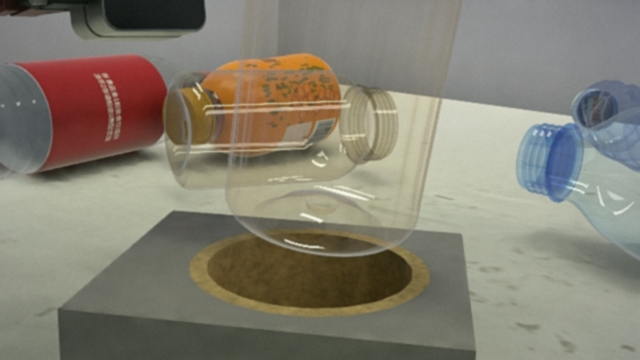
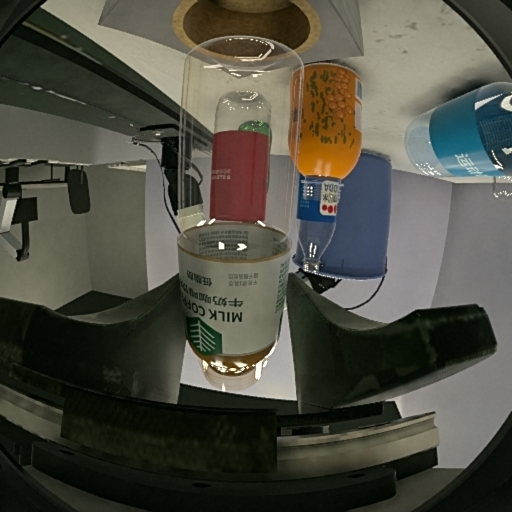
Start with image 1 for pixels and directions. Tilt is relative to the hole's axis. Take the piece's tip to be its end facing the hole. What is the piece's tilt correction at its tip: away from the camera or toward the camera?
The tip needs 6° toward the camera.
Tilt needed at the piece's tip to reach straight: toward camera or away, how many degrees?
Toward, 6°
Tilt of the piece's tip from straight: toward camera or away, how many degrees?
Away, 6°
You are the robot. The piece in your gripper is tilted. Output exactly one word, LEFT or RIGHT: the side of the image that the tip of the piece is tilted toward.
LEFT
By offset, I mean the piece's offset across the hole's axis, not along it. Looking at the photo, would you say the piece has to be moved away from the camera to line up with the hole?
Yes
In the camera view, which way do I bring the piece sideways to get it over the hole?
To the left
